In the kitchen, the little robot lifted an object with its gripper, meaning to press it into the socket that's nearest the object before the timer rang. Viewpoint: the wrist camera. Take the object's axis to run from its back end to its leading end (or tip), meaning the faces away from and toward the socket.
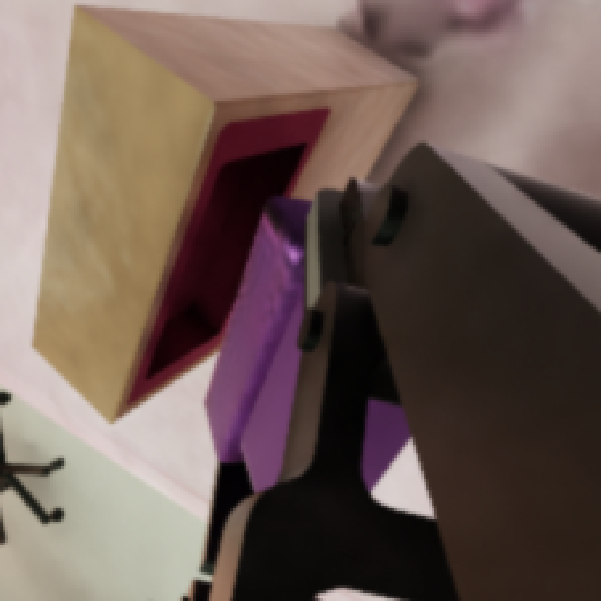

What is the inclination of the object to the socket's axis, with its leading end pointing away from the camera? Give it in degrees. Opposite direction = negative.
35
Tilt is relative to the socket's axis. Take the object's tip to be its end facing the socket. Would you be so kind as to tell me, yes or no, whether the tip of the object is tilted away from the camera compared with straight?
Yes
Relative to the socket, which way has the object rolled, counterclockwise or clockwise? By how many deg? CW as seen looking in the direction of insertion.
counterclockwise, 3 degrees
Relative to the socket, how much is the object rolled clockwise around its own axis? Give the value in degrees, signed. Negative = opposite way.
-3
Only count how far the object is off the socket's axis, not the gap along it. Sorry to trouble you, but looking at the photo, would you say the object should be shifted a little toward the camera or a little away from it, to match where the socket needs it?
toward
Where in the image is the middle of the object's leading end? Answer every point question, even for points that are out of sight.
(290, 320)
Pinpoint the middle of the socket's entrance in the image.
(220, 270)
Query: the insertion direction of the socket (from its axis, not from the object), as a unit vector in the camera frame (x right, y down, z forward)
[-0.74, -0.62, 0.25]
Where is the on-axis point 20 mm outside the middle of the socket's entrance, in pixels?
(281, 320)
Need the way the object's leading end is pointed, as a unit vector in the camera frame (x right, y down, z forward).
[-0.24, -0.68, 0.69]
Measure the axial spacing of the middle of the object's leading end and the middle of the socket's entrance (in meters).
0.0210 m
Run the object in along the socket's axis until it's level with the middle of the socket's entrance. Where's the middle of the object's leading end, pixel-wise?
(227, 269)
